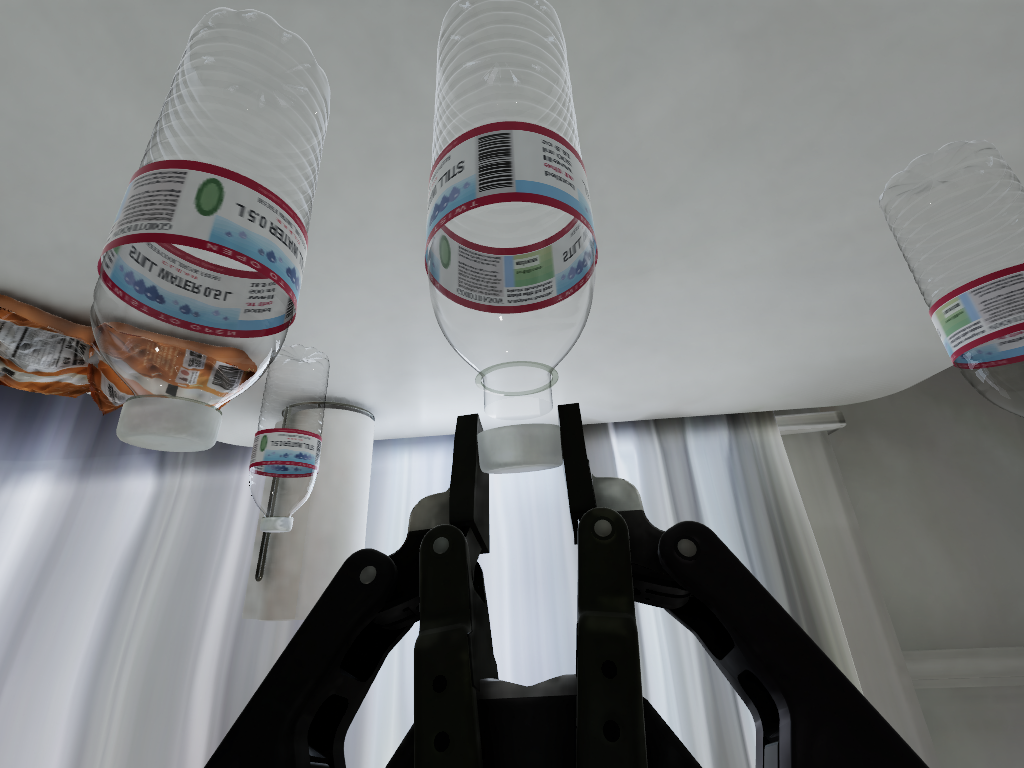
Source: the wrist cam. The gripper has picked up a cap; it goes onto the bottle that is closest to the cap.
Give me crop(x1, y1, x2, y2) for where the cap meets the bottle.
crop(440, 360, 570, 490)
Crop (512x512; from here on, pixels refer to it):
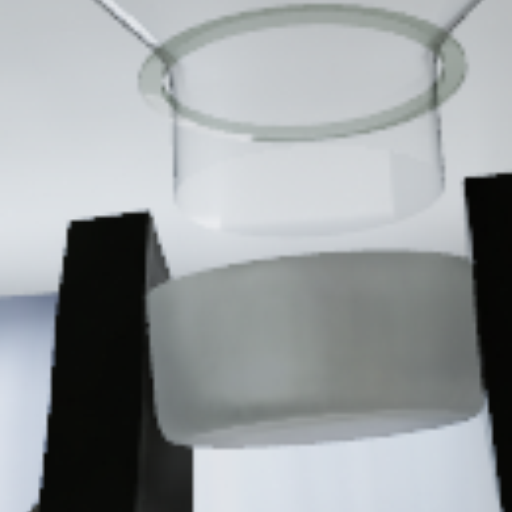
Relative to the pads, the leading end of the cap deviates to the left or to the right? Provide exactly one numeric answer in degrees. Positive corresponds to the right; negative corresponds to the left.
+0.2
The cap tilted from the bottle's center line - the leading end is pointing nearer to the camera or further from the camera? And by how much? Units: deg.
nearer, 6.4°
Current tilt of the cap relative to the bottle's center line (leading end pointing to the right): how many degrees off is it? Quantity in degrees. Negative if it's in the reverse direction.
-2.0
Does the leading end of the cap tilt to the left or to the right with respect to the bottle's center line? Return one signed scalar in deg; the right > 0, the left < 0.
-2.0
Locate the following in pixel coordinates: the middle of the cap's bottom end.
[313, 285]
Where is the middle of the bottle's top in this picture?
[309, 195]
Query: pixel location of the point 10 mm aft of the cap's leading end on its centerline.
[324, 408]
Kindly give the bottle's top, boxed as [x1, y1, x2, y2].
[175, 146, 445, 237]
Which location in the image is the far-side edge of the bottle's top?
[312, 237]
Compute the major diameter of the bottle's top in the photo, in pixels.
271 px
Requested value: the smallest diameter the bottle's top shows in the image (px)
90 px
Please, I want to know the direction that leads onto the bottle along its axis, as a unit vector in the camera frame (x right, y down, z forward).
[-0.05, -0.92, 0.39]
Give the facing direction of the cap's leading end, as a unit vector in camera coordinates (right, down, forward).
[-0.09, -0.95, 0.28]
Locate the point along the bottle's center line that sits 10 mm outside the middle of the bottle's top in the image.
[316, 312]
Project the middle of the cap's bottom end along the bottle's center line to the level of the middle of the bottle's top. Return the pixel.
[308, 204]
